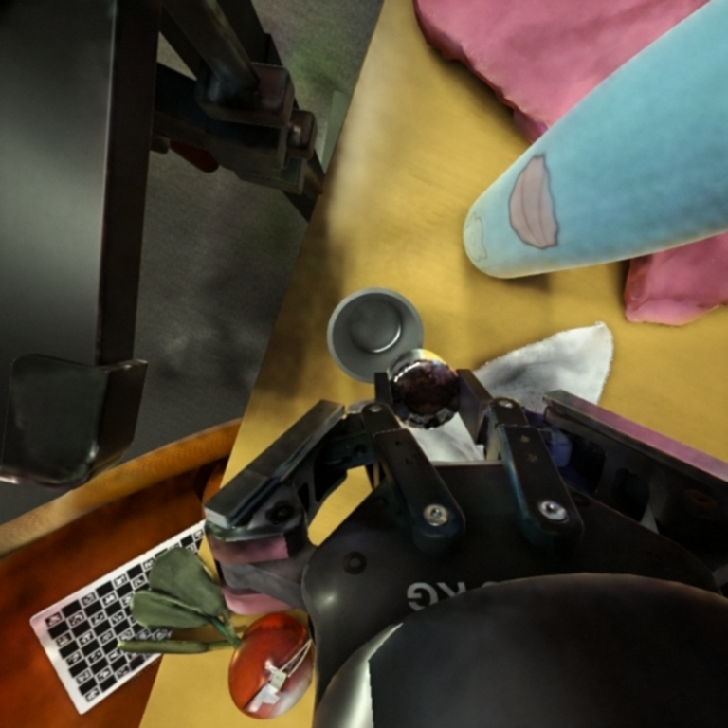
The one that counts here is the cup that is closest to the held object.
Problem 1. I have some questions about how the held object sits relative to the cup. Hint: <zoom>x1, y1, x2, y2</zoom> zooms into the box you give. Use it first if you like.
<zoom>250, 210, 550, 510</zoom>
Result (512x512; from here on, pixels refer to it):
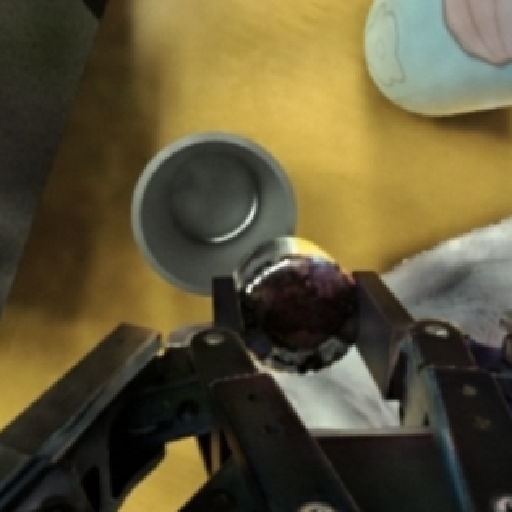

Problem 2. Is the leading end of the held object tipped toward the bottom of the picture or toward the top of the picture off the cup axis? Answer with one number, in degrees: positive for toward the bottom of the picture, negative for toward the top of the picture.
0

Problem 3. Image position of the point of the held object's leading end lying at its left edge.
(230,290)

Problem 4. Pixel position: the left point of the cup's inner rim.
(139,216)

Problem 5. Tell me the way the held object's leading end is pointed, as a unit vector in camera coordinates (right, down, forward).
[0.03, -0.21, 0.98]

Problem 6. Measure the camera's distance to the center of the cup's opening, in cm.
19.1 cm

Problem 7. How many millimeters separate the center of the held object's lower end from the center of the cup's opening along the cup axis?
Unclear when looking along the axis: roughly 0 to 19 mm. A look from the side would help.

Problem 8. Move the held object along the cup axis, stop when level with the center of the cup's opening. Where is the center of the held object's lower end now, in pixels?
(282,285)

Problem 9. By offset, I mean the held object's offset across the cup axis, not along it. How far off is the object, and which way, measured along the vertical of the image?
24.7 mm toward the bottom

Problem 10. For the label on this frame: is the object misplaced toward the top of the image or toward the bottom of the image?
Bottom

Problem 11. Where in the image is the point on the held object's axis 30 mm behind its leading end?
(299,317)

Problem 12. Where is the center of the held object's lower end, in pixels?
(285,290)

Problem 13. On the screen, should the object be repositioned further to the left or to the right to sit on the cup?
It should be repositioned further to the left.

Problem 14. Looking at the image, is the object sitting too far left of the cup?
No

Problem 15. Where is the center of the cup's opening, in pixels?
(213,216)
